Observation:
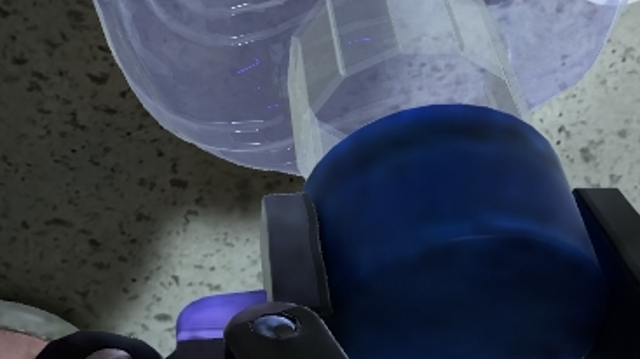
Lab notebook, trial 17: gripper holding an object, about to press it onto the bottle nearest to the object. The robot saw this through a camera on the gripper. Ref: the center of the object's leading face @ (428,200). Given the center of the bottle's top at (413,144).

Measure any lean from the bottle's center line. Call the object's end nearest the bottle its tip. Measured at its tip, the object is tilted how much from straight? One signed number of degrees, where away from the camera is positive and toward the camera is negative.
-6°
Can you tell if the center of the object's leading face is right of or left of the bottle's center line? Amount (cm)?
0.0 cm
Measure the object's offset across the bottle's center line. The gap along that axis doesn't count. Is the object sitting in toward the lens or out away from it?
out
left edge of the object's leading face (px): (299,232)
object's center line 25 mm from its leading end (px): (459,327)
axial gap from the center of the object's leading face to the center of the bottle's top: 0.3 cm
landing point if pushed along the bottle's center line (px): (425,190)
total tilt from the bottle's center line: 6°
